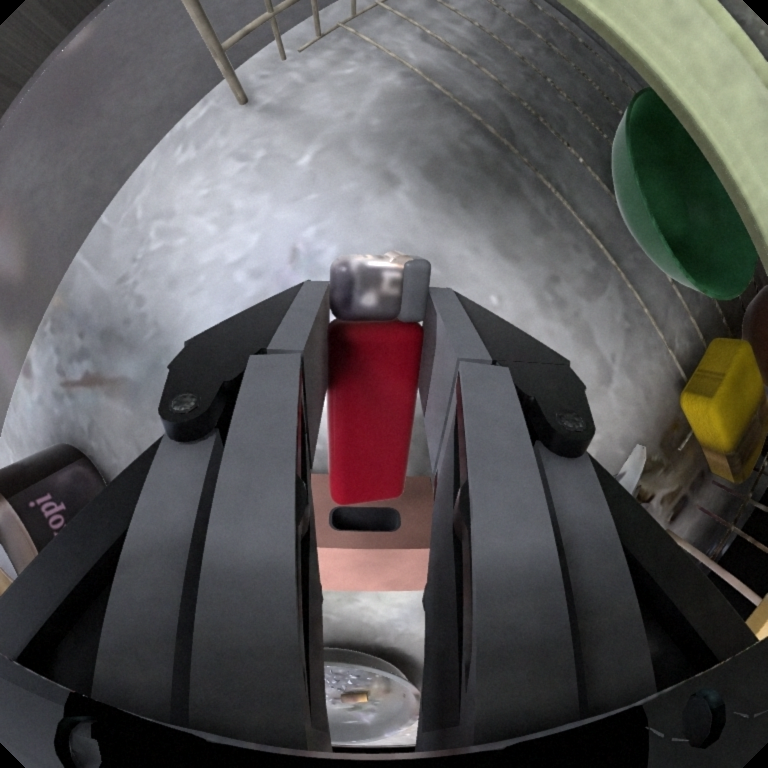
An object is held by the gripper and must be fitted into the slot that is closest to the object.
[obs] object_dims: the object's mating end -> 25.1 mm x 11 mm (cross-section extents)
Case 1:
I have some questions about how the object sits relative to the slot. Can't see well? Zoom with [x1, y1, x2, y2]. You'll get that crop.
[110, 240, 520, 650]
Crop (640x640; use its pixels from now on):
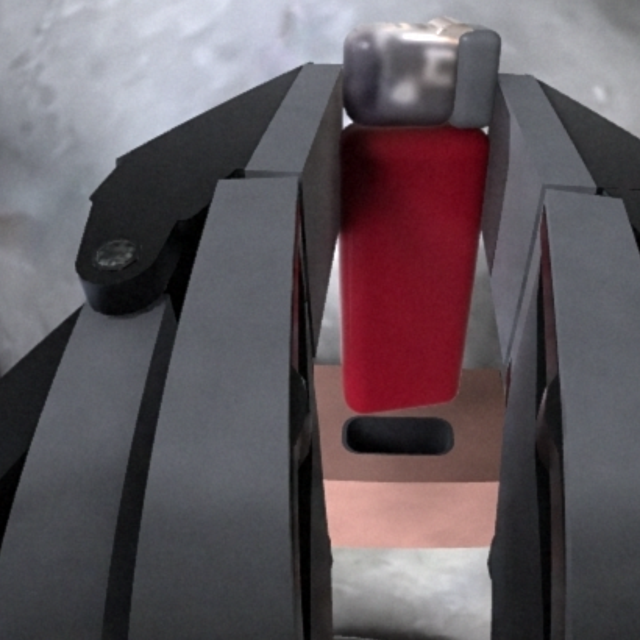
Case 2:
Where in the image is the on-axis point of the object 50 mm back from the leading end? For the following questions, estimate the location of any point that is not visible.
[413, 190]
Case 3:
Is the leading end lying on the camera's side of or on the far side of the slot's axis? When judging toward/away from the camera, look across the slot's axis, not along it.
Camera's side
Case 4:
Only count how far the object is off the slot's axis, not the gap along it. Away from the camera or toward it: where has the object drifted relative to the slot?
Toward it
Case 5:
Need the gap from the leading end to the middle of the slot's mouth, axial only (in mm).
21 mm
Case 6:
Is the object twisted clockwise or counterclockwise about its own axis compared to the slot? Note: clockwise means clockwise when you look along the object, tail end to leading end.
Counterclockwise
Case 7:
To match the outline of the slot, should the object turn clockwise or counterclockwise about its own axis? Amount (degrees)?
Clockwise, 12°
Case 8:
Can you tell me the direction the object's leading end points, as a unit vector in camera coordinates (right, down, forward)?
[-0.07, 0.87, 0.48]
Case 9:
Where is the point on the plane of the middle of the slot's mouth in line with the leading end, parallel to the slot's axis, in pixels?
[397, 455]
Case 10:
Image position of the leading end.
[400, 398]
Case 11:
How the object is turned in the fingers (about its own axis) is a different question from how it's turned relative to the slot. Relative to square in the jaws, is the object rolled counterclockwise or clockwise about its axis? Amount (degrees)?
Counterclockwise, 13°
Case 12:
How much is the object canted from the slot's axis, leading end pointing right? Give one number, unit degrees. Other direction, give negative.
-1
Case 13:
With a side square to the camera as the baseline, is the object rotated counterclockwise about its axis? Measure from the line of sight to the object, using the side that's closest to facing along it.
Yes
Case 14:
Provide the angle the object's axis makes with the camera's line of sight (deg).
43°
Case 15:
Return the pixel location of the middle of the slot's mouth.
[397, 435]
